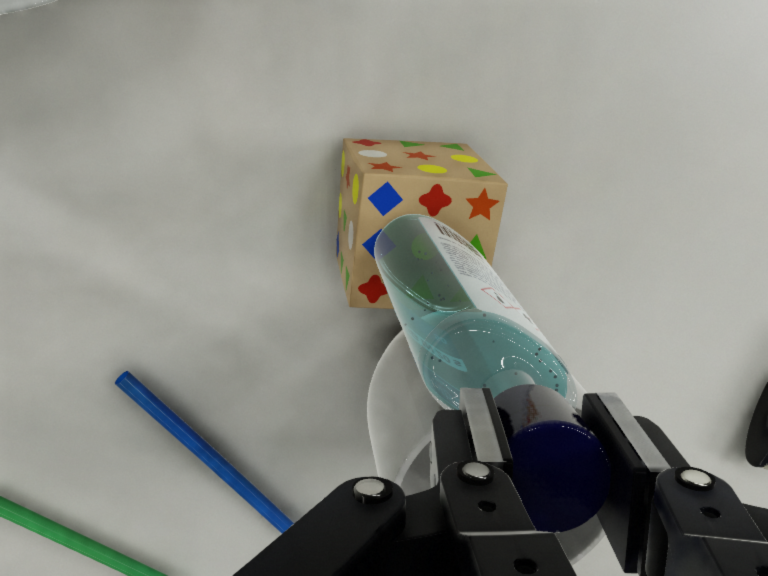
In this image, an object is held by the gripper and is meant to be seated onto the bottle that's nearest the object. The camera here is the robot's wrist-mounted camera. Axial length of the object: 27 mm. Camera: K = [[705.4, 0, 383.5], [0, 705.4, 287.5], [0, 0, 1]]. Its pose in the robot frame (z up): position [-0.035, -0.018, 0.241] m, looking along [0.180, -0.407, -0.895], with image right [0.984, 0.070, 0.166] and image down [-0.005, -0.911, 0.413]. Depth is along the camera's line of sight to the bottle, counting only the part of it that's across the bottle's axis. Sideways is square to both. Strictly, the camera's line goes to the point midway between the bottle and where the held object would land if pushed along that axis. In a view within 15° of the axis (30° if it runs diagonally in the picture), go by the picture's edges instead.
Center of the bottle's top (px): (508, 394)
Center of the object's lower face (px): (527, 431)
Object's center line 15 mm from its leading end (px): (541, 456)
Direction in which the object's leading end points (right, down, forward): [0.01, -0.17, 0.99]
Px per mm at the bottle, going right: 3.8
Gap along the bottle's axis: 16.1 mm
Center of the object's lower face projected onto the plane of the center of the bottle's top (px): (506, 394)
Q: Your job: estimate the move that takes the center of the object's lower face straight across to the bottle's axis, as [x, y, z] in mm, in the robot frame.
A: [0.4, -0.1, 0.0]
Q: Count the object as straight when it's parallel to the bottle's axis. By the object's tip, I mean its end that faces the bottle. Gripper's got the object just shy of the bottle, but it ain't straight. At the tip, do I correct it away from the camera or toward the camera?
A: Toward
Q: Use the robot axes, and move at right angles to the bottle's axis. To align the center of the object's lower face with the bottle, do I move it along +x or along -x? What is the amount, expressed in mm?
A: +x, 0.4 mm
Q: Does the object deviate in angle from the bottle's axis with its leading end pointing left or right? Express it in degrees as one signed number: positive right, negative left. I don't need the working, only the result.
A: 1
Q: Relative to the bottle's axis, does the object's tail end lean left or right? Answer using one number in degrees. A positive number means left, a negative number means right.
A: 1
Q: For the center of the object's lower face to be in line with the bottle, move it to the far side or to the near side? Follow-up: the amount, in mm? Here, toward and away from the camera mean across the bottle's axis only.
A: Far side, 0.3 mm
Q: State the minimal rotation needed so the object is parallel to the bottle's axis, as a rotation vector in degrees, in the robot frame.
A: [14, 11, 0]
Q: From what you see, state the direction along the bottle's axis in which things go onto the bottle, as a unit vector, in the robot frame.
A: [0.00, 0.00, -1.00]
